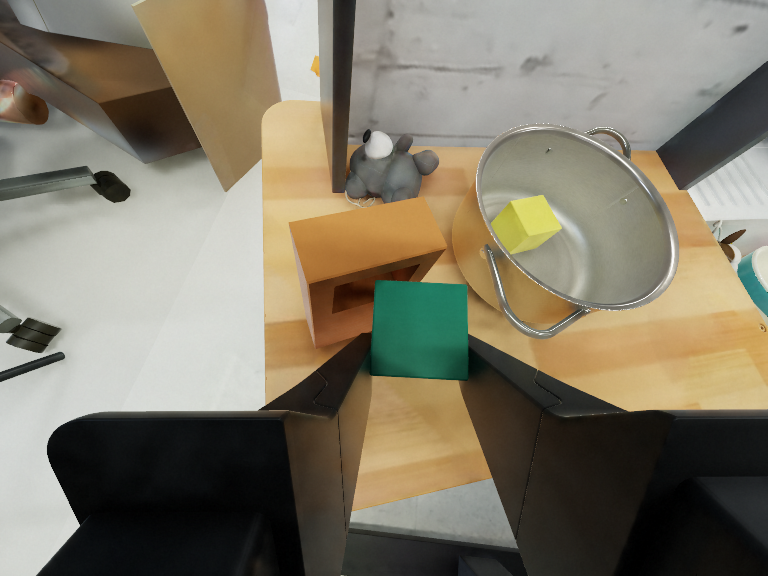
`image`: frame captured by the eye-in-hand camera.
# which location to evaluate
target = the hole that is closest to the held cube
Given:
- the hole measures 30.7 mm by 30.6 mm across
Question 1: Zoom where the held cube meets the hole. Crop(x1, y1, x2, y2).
crop(260, 150, 550, 440)
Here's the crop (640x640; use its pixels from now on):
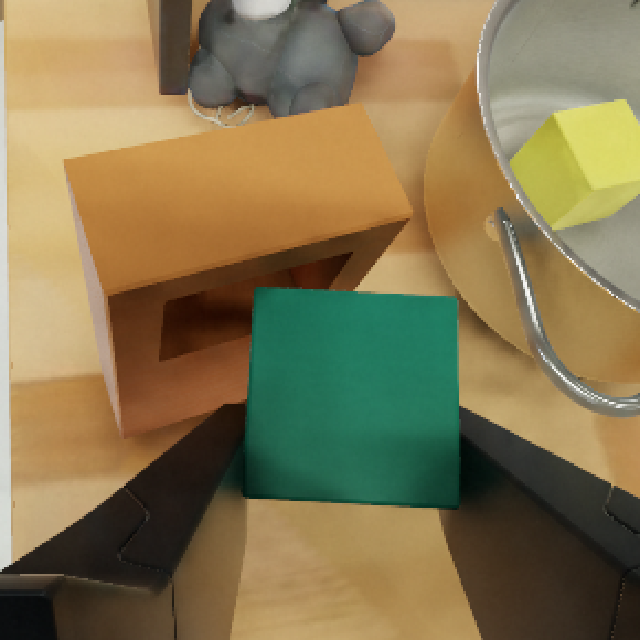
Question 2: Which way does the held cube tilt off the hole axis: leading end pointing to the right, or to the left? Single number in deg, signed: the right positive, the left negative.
23
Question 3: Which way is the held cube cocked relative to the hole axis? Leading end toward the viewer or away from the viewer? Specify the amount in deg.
Toward, 1 degree
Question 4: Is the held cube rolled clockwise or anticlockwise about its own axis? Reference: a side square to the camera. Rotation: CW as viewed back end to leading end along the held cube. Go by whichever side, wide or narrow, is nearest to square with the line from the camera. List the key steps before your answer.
Across its leading end, its midline runs from (256, 308) to (435, 317)
Square to the camera, that would run from (257, 310) to (436, 315)
So it's rolled about 5° clockwise
Answer: Clockwise
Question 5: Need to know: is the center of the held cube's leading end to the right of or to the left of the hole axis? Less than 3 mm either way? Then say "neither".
Right
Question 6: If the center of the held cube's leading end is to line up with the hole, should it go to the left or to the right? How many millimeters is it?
Left, 15.1 mm
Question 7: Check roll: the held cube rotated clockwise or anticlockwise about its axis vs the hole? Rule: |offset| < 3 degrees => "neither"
Anticlockwise
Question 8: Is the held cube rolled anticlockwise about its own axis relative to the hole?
Yes
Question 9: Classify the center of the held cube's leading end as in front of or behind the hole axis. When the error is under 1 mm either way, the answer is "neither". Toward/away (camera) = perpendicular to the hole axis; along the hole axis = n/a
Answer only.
In front
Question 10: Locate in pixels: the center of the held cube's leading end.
(345, 313)
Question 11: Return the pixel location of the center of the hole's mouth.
(248, 311)
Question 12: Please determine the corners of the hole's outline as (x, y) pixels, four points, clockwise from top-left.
(164, 301), (354, 250), (308, 318), (158, 362)
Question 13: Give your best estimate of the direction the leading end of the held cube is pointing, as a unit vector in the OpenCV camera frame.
[0.05, -0.97, 0.24]
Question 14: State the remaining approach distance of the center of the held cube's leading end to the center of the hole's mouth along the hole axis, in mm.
7.1 mm
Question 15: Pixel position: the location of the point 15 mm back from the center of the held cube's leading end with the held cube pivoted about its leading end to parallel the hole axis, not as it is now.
(381, 398)
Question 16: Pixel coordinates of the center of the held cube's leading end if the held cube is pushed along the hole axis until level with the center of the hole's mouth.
(329, 275)
